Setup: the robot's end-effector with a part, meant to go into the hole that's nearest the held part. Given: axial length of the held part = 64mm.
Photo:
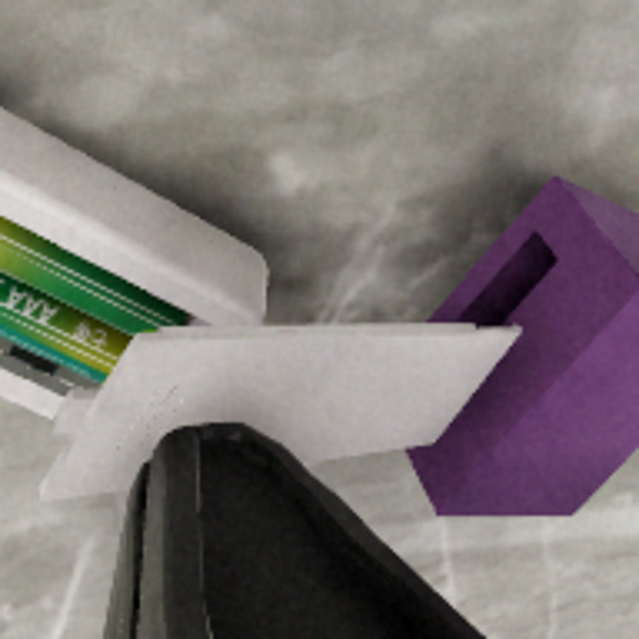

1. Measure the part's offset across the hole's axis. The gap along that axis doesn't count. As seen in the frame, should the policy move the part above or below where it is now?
Above
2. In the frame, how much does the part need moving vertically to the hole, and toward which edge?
11 mm, toward the top edge
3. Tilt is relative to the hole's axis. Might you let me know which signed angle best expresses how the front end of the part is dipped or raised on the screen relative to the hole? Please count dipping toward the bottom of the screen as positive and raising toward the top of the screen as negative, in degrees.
-8.6°
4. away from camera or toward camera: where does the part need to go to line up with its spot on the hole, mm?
away from camera, 3 mm
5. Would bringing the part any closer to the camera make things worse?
Yes
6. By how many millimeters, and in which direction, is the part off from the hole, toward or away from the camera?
3 mm toward the camera
